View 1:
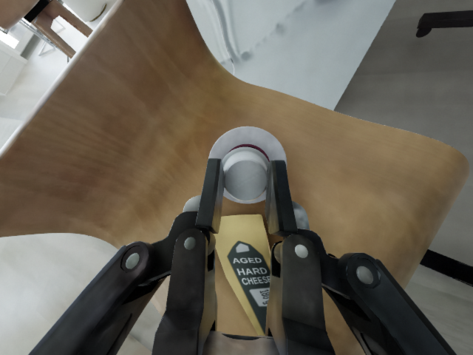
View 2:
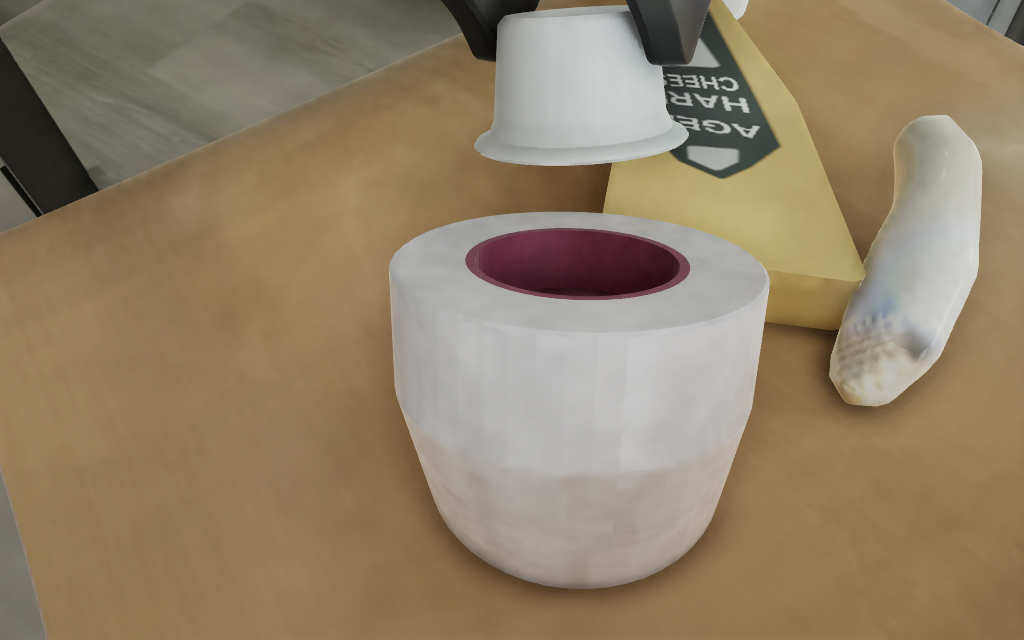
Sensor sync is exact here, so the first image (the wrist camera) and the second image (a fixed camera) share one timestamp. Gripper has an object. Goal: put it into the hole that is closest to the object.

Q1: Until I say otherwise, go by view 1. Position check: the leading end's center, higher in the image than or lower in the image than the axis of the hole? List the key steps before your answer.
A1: Leading end at (245,173), hole at (246,168)
Gap along the axis ≈ 23.4 mm
Pushed straight in, it lands at (246,166)
Its miss has a component of 1.8 px up in the image
Scale that way ≈ 1.06 px/mm
Offset = 1.8 / 1.06 = 1.7 mm
Answer: higher
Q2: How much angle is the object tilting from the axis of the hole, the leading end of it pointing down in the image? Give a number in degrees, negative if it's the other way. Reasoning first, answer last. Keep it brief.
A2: Leading end at (245,173)
20 mm back along its center line: (245,180)
If it were straight, that would be at (243,181)
The difference has a component of 1.7 px up in the image
At about 1.53 px/mm, that's 1.7 / 1.53 = 1.1 mm
Its tail end leans asin(1.1 / 20) = 3° that way, so its leading end points down in the image
Answer: +3
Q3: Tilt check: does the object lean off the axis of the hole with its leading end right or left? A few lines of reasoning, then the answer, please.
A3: Leading end at (245,173)
20 mm back along its center line: (245,180)
If it were straight, that would be at (243,181)
The difference has a component of 2.0 px right
At about 1.62 px/mm, that's 2.0 / 1.62 = 1.2 mm
Its tail end leans asin(1.2 / 20) = 3° that way, so its leading end points left
Answer: left
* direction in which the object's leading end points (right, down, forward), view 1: [0.03, -0.24, 0.97]
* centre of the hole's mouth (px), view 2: (576,259)
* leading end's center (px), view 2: (580,141)
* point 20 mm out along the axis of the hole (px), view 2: (581,157)
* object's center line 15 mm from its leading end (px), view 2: (577,55)
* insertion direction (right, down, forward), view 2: [-0.01, 0.92, 0.39]
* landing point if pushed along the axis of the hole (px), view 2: (574,262)
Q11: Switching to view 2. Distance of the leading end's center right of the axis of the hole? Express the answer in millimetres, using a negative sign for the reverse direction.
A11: -0.4
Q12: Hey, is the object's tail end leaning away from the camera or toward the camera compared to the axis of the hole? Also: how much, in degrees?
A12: 1 degree toward
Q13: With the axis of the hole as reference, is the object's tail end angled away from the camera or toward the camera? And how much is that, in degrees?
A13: 1 degree toward
